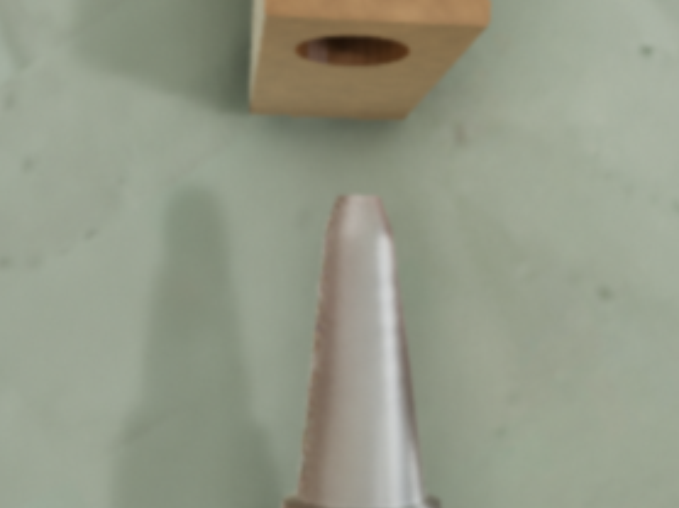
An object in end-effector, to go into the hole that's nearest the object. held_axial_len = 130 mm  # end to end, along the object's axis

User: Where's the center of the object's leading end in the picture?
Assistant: (358, 196)
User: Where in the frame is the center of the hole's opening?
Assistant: (352, 51)
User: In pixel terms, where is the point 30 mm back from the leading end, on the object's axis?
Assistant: (358, 456)
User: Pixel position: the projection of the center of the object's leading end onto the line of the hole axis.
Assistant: (351, 193)
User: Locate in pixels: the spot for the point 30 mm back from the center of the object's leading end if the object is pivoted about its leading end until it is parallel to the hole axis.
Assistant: (359, 457)
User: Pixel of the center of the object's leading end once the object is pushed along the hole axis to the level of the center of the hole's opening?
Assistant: (358, 58)
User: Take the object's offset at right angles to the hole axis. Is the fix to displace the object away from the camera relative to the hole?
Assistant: No
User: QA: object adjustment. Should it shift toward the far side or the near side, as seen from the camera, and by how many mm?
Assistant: Near side, 2.8 mm
